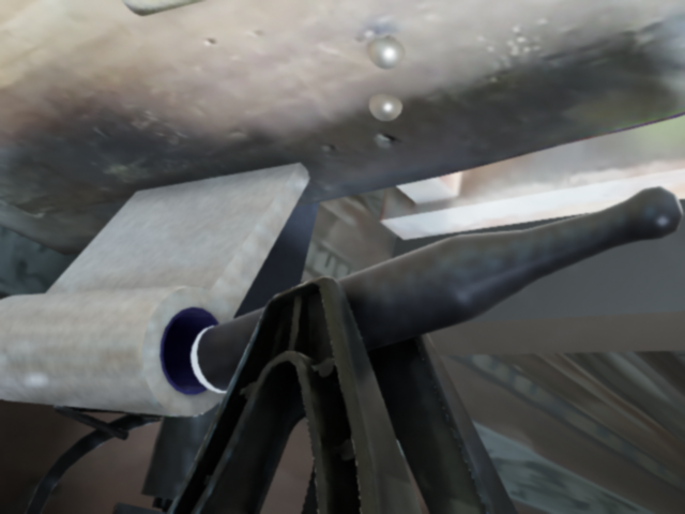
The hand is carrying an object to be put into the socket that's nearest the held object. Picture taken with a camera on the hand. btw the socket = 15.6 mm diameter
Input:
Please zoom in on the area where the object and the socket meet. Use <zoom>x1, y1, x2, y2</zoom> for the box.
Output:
<zoom>30, 174, 370, 514</zoom>
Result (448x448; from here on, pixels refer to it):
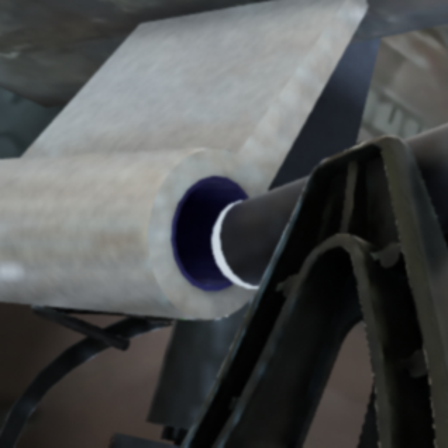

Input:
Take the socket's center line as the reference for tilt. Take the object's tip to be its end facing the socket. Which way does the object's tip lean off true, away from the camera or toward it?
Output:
Away

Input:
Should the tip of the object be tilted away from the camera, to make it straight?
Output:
No

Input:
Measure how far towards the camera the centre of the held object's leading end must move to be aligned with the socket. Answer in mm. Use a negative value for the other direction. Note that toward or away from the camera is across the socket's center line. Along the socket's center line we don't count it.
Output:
+0.6

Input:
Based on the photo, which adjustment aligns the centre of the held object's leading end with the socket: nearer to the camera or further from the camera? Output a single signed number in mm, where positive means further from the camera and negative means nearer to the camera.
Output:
-0.6

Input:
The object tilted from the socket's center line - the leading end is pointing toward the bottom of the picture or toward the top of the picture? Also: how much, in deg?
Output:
Down, 13.7°
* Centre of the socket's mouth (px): (216, 233)
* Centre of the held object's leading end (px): (238, 248)
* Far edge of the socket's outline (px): (253, 234)
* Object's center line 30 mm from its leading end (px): (389, 197)
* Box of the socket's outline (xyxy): [175, 181, 253, 285]
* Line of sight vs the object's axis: 42.1°
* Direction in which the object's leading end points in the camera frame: [-0.75, 0.30, 0.58]
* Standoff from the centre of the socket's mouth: 4.4 mm
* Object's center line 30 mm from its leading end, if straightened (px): (402, 253)
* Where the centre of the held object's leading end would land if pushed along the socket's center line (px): (218, 247)
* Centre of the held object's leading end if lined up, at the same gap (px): (236, 233)
